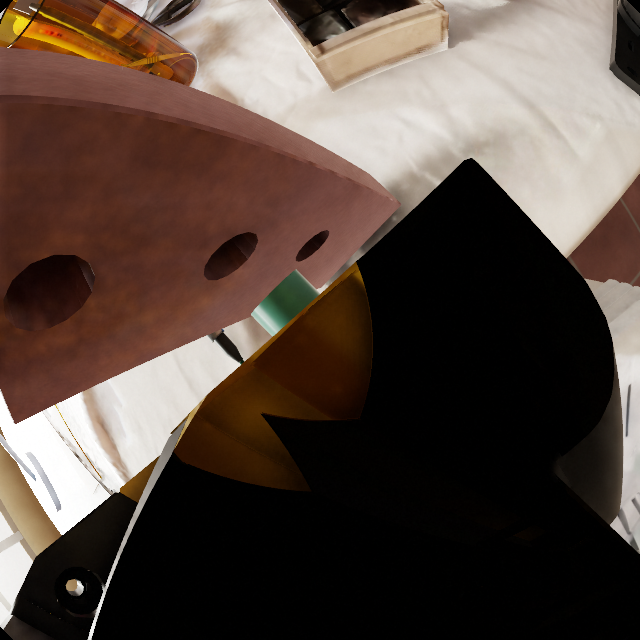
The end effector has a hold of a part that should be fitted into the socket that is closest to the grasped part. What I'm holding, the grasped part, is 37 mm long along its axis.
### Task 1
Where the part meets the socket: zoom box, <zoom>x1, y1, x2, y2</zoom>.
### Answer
<zoom>160, 170, 330, 340</zoom>
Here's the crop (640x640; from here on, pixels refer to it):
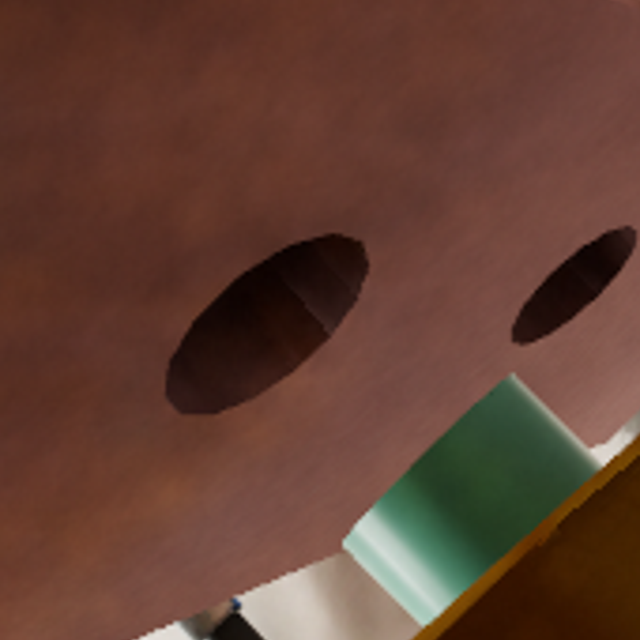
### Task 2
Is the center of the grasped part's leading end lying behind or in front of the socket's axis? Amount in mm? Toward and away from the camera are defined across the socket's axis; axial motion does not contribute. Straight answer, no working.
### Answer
2.5 mm in front
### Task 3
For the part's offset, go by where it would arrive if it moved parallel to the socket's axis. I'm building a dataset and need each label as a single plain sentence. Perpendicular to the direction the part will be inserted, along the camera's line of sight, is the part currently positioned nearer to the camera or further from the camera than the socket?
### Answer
It is positioned nearer to the camera.
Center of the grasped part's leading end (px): [423, 457]
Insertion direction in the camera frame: [-0.66, -0.75, 0.10]
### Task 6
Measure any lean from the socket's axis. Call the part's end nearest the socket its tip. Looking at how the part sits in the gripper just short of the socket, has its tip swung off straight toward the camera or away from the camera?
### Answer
Its tip has swung 10.5° toward the camera.
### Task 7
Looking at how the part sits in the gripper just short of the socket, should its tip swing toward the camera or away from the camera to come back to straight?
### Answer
Its tip should swing 10.5° away from the camera.
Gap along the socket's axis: 14.9 mm
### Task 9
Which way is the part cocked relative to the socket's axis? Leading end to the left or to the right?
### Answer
Left
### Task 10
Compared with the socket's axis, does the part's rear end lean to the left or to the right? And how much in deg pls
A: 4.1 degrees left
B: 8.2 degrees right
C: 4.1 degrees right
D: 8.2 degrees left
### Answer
C
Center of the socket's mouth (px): [269, 328]
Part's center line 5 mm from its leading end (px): [479, 513]
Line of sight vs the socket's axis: 64.7 degrees
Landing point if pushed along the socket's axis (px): [285, 294]
